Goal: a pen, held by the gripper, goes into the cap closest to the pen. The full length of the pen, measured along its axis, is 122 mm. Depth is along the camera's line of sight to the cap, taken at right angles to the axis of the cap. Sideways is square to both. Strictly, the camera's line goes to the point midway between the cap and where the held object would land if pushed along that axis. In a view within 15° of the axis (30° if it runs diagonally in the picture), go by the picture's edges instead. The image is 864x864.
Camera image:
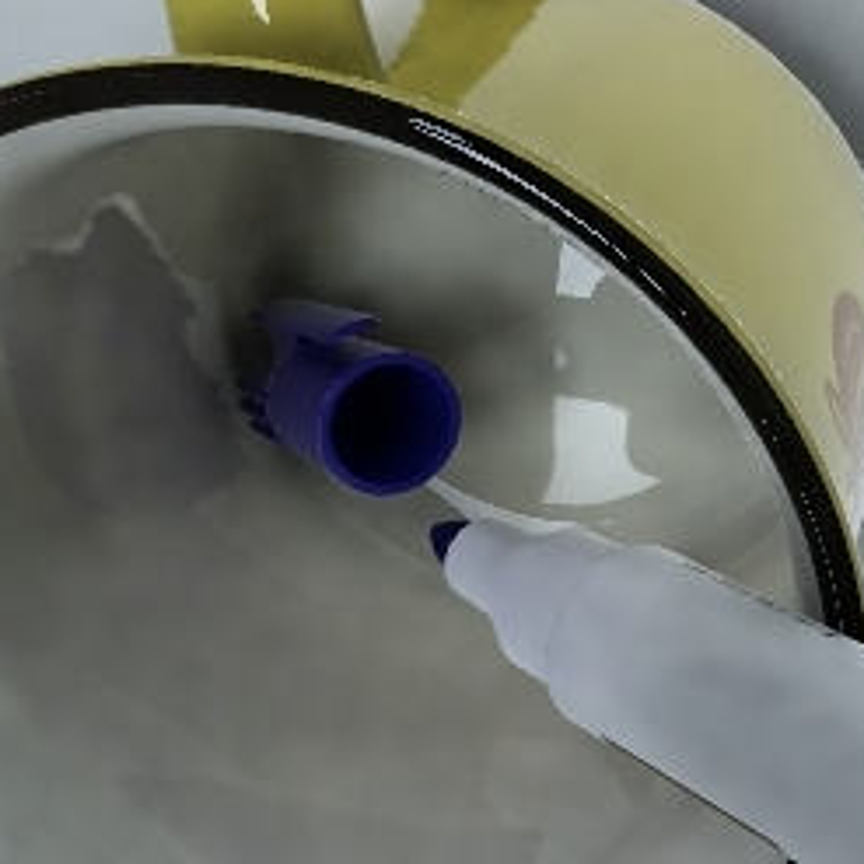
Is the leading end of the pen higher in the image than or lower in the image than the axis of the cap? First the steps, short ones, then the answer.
Leading end at (435, 531), cap at (392, 424)
Gap along the axis ≈ 25.6 mm
Pushed straight in, it lands at (354, 483)
Its miss has a component of 69.9 px down in the image
Scale that way ≈ 9.65 px/mm
Offset = 69.9 / 9.65 = 7.2 mm
=> Lower

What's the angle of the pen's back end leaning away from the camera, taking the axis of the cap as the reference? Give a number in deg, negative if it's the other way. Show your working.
Leading end at (435, 531)
50 mm back along its center line: (807, 737)
If it were straight, that would be at (690, 683)
The difference has a component of 141.7 px away from the camera
At about 11.65 px/mm, that's 141.7 / 11.65 = 12.2 mm
Its back end leans asin(12.2 / 50) = 14° that way, so its leading end points toward the camera
=> 14
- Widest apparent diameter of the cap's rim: 126 px
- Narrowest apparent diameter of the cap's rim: 115 px
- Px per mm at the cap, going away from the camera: 8.8
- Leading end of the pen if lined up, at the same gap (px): (477, 463)
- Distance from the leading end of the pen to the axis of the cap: 7.2 mm
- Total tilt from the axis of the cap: 14°
